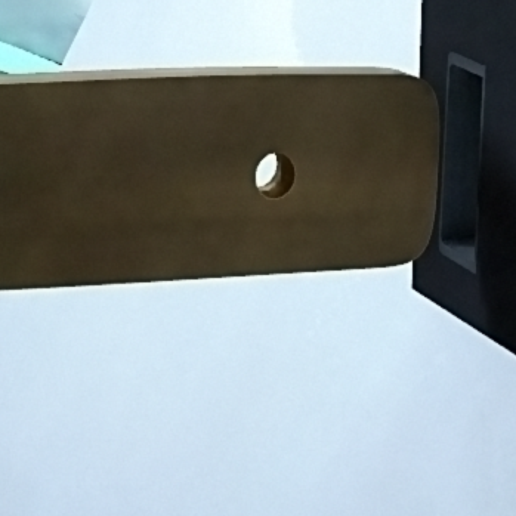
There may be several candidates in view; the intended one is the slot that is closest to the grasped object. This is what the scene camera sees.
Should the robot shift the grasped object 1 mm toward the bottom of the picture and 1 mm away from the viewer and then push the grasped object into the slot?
Not yet. Tilt the grasped object's rear end 8.7° toward the bottom of the picture and 7.0° toward the viewer, pivoting on its leading end. Turn it 7.0° clockwise, as seen from its rear end. Then make that move, and guide it straight in.
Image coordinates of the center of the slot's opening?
[461, 162]
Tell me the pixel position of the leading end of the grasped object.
[426, 165]
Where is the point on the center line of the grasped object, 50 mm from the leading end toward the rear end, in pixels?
[36, 180]
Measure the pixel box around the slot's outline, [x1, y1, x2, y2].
[440, 61, 482, 261]
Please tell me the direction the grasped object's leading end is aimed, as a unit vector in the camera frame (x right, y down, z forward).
[0.88, -0.02, 0.48]
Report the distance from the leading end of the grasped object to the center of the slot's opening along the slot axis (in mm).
6 mm
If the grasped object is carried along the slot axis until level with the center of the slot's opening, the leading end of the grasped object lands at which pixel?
[464, 157]
